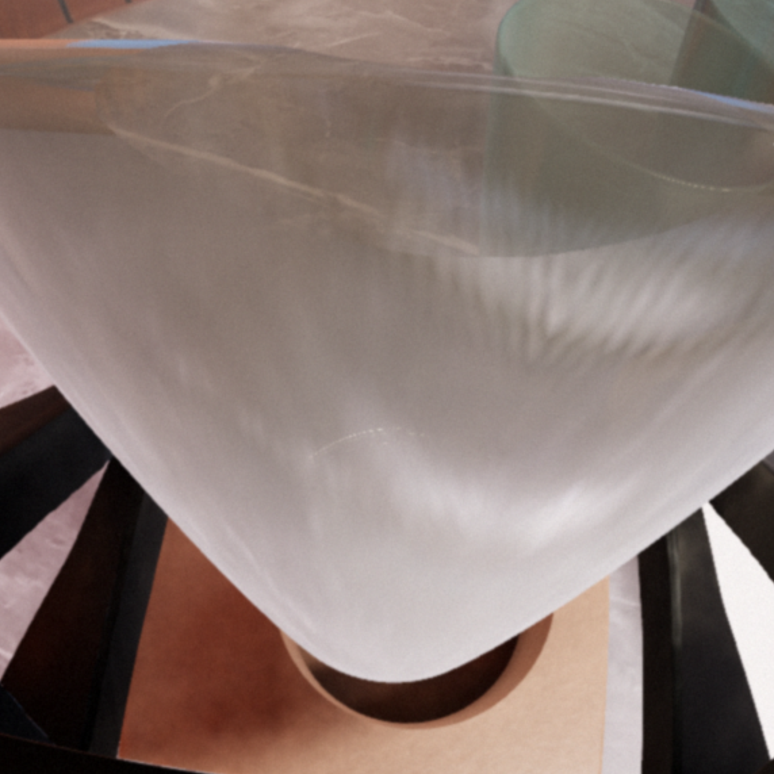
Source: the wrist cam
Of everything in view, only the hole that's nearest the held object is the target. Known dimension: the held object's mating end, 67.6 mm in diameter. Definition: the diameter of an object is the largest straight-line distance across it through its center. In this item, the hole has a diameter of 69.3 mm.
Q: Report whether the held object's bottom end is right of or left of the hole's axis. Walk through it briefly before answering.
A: Lower end at (393, 555), hole at (416, 585)
Gap along the axis ≈ 9.9 mm
Pushed straight in, it lands at (391, 563)
Its miss has a component of 24.3 px left
Scale that way ≈ 4.11 px/mm
Offset = 24.3 / 4.11 = 5.9 mm
Answer: Left

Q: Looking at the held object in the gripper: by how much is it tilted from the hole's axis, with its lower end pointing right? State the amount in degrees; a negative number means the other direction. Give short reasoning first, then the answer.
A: Lower end at (393, 555)
50 mm back along its center line: (406, 449)
If it were straight, that would be at (404, 490)
The difference has a component of 3.0 px right
At about 6.19 px/mm, that's 3.0 / 6.19 = 0.5 mm
Its top leans asin(0.5 / 50) = 1° that way, so its lower end points left
Answer: -1

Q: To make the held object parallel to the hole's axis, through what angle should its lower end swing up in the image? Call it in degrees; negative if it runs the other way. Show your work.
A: Lower end at (393, 555)
50 mm back along its center line: (406, 449)
If it were straight, that would be at (404, 490)
The difference has a component of 41.5 px up in the image
At about 5.87 px/mm, that's 41.5 / 5.87 = 7.1 mm
Its top leans asin(7.1 / 50) = 8° that way, so its lower end points down in the image
Answer: 8

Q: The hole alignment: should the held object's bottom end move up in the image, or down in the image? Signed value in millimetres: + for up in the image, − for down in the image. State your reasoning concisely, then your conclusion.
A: Lower end at (393, 555), hole at (416, 585)
Gap along the axis ≈ 9.9 mm
Pushed straight in, it lands at (391, 563)
Its miss has a component of 22.5 px up in the image
Scale that way ≈ 4.05 px/mm
Offset = 22.5 / 4.05 = 5.6 mm
Answer: -5.6

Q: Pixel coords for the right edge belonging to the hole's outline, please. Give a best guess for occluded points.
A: (555, 583)

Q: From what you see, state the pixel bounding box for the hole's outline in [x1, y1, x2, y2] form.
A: [273, 451, 555, 729]

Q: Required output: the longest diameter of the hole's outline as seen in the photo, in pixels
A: 282 px

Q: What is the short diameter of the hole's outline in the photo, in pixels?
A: 276 px

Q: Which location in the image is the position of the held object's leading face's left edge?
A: (264, 554)

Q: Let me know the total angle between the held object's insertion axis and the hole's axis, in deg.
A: 8 degrees

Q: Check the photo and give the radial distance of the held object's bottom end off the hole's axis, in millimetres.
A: 8.1 mm
